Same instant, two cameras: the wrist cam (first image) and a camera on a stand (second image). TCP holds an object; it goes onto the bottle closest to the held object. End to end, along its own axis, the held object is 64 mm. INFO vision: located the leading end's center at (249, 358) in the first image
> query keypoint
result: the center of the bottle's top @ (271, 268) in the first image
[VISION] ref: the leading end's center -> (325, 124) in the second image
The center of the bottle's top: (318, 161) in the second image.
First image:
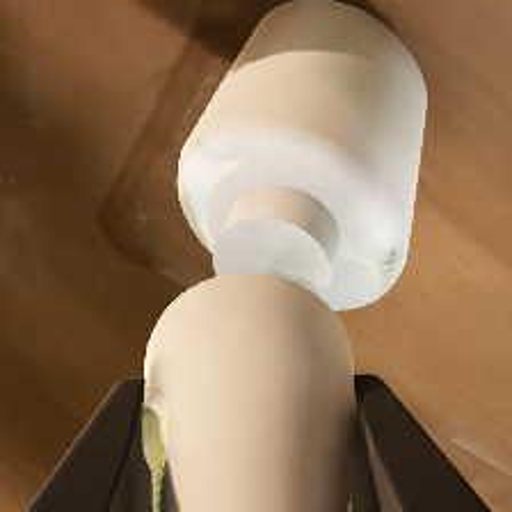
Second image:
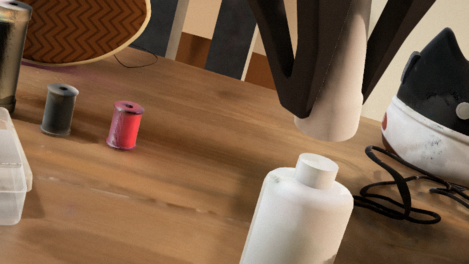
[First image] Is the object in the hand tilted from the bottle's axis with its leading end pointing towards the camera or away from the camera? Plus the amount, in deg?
10 deg away
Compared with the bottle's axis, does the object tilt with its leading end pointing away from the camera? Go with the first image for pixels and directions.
Yes
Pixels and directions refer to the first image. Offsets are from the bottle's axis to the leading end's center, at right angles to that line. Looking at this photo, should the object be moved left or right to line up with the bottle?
It should be moved left.
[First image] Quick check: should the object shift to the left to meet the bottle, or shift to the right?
It should shift to the left.
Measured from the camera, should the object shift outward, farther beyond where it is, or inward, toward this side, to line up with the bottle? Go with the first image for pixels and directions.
Inward
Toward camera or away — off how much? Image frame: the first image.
2.4 mm away from the camera.
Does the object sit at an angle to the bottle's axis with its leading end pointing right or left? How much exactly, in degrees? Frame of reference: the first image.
11 deg left
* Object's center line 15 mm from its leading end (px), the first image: (249, 444)
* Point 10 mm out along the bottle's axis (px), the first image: (253, 316)
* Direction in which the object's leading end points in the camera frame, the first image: [0.03, -0.34, 0.94]
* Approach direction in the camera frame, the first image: [0.26, -0.44, 0.86]
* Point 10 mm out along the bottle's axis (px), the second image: (326, 138)
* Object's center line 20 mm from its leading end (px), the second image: (335, 78)
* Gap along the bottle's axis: 14.4 mm
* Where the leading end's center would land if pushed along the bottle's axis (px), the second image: (313, 158)
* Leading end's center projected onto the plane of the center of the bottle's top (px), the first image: (274, 284)
